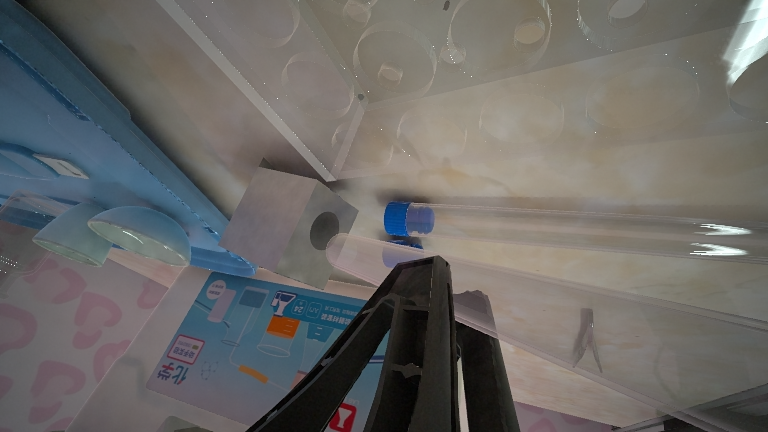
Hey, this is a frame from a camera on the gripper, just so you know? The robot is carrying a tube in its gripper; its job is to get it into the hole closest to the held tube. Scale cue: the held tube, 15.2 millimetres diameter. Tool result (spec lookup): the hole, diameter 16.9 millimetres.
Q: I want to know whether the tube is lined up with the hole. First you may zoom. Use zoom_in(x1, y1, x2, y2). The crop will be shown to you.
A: zoom_in(250, 150, 490, 390)
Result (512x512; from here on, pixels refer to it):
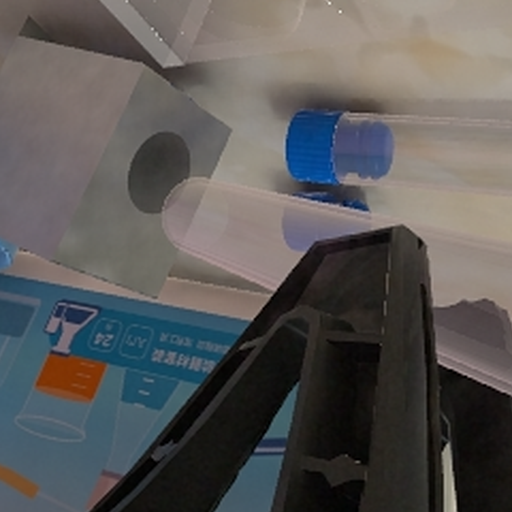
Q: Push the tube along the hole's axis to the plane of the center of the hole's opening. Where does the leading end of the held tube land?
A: [173, 206]
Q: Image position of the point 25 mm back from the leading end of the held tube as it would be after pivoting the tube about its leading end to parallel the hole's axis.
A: [297, 251]
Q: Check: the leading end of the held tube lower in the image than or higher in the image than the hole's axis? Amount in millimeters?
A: Lower, 5 mm
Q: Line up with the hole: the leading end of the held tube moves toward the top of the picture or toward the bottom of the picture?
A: Up
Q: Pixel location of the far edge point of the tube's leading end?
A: [230, 225]
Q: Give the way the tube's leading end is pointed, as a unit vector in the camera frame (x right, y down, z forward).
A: [-0.47, -0.03, 0.88]
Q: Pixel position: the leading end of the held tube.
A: [197, 215]
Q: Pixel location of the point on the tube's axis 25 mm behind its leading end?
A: [251, 232]
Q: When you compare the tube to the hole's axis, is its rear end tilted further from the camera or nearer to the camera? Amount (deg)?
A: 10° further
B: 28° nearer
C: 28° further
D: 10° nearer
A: B
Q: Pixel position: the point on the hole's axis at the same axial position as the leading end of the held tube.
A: [185, 181]
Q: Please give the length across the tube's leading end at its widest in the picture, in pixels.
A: 77 px
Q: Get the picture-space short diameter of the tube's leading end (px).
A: 70 px
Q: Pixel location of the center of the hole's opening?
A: [160, 173]
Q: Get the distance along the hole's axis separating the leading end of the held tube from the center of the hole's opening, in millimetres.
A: 7 mm
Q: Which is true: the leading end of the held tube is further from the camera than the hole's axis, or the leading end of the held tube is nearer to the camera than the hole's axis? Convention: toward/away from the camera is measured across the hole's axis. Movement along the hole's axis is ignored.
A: Further
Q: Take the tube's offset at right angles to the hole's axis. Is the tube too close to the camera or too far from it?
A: Too far
